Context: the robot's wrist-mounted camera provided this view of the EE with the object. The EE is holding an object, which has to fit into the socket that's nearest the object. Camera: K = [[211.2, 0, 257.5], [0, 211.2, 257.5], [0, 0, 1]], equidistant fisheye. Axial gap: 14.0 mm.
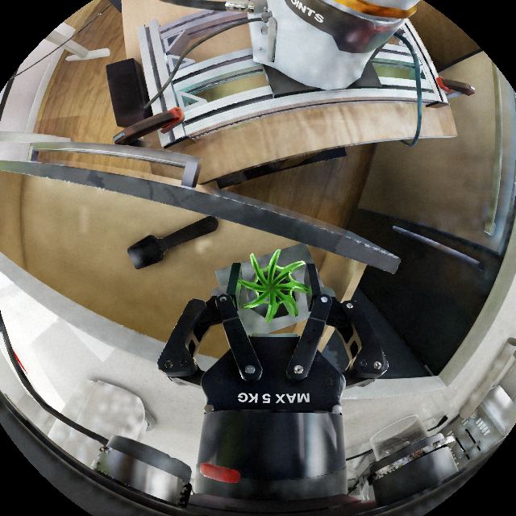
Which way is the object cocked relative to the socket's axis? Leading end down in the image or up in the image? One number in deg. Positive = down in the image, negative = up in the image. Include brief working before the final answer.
Leading end at (270, 288)
50 mm back along its center line: (274, 285)
If it were straight, that would be at (273, 275)
The difference has a component of 9.6 px down in the image
At about 1.25 px/mm, that's 9.6 / 1.25 = 7.7 mm
Its rear end leans asin(7.7 / 50) = 9° that way, so its leading end points up in the image
Answer: -9
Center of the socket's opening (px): (272, 291)
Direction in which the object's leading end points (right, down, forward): [0.01, 0.20, 0.98]
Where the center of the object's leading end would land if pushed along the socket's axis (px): (270, 291)
